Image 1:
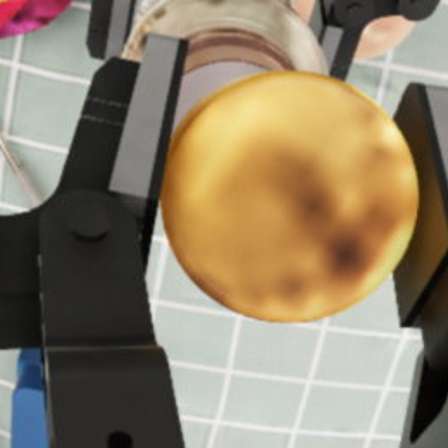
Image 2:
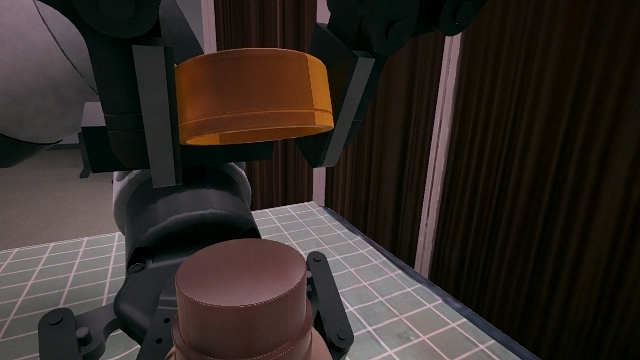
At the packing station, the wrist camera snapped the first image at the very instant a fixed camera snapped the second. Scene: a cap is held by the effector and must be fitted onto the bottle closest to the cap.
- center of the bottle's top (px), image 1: (230, 139)
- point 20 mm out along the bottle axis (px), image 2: (240, 196)
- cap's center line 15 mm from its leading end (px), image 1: (292, 199)
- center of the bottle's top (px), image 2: (243, 265)
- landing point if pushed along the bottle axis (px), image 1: (263, 128)
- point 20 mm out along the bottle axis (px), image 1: (234, 172)
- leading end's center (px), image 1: (279, 188)
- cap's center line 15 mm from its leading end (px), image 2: (251, 78)
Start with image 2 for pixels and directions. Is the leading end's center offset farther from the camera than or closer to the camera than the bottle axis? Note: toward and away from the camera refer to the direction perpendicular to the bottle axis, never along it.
farther
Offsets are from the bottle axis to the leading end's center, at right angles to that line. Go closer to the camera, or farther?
Closer.
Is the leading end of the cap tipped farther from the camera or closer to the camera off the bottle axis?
closer
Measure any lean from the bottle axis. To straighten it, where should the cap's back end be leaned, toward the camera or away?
It should be leaned toward the camera.
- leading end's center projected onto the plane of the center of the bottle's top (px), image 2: (261, 254)
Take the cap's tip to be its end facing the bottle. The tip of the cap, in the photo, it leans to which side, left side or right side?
right
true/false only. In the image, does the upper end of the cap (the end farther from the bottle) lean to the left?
true
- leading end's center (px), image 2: (258, 136)
